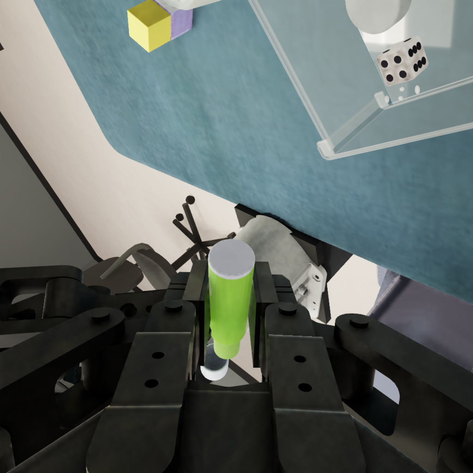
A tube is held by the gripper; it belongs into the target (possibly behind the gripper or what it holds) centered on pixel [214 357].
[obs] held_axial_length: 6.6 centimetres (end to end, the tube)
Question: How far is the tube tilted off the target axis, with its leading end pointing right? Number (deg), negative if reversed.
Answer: 0
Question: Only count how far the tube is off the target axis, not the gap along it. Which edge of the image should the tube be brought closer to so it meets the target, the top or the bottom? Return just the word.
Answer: top
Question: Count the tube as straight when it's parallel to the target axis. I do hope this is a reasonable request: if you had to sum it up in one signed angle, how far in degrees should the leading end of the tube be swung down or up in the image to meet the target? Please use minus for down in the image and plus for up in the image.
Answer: +8°
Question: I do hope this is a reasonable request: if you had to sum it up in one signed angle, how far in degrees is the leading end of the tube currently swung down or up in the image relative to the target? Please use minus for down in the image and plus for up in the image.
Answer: -8°
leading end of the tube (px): (226, 347)
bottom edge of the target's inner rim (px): (213, 370)
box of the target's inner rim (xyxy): [201, 344, 226, 370]
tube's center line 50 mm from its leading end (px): (230, 284)
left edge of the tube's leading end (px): (213, 346)
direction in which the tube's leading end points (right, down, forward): [-0.04, 0.63, 0.78]
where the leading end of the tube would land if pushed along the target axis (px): (225, 365)
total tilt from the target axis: 8°
